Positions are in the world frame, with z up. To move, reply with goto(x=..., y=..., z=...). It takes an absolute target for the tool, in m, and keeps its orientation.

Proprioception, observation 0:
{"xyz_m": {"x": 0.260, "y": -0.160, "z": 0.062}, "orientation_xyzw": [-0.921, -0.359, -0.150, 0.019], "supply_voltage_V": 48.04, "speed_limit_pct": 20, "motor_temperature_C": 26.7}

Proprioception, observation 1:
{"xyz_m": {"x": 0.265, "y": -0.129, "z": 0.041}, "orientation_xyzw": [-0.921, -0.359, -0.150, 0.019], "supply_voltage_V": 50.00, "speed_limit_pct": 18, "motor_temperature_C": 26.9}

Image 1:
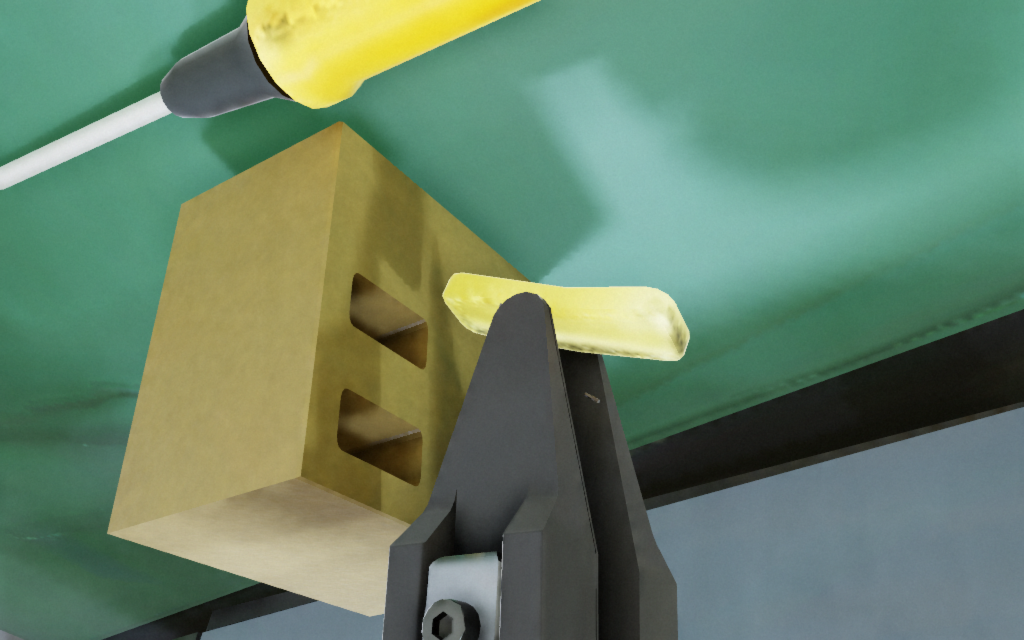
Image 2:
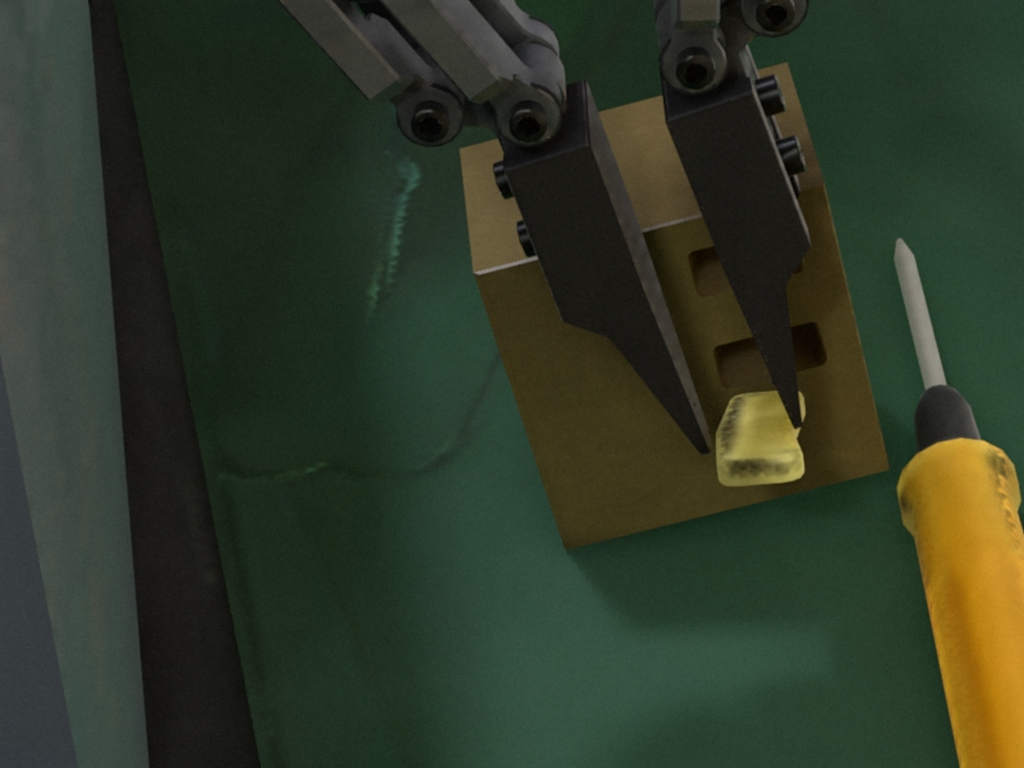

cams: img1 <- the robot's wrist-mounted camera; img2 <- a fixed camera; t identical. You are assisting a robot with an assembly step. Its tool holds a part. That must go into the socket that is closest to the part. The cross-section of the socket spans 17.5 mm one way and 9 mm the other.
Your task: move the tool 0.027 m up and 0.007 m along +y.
goto(x=0.265, y=-0.122, z=0.068)
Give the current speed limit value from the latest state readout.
18%
